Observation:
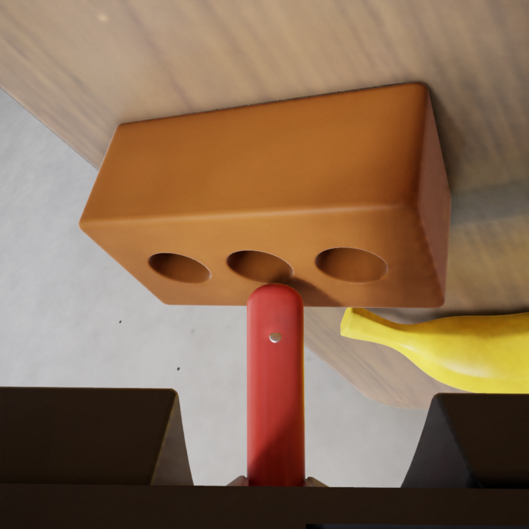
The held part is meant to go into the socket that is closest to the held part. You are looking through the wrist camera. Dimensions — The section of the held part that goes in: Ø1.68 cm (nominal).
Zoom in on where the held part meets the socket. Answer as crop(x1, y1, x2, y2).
crop(60, 190, 380, 510)
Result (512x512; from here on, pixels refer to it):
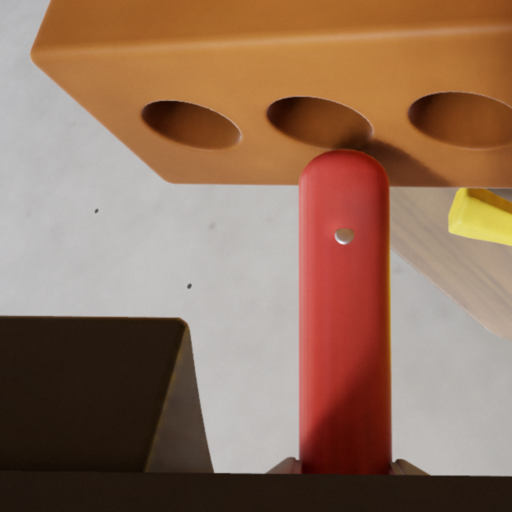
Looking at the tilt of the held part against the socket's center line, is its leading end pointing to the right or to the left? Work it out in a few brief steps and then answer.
Leading end at (343, 156)
30 mm back along its center line: (344, 312)
If it were straight, that would be at (314, 310)
The difference has a component of 30.1 px to the right
At about 5.78 px/mm, that's 30.1 / 5.78 = 5.2 mm
Its back end leans asin(5.2 / 30) = 10° that way, so its leading end points to the left
Answer: left
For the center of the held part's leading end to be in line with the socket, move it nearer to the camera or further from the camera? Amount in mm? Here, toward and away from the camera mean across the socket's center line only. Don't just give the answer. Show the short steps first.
Leading end at (343, 156), socket at (319, 124)
Gap along the axis ≈ 3.4 mm
Pushed straight in, it lands at (346, 140)
Its miss has a component of 10.6 px further from the camera
Scale that way ≈ 2.4 px/mm
Offset = 10.6 / 2.4 = 4.4 mm
Answer: nearer, 4.4 mm
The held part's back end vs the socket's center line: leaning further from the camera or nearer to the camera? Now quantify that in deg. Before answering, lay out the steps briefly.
If it were straight, the held part would be seen about 65° from end-on
It's seen about 64° from end-on
Its back end leans 65 - 64 = 1° nearer to the camera, so its leading end points further from the camera
Answer: nearer, 1 deg
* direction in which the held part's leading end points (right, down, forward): [0.00, -0.88, 0.48]
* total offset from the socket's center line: 7.1 mm
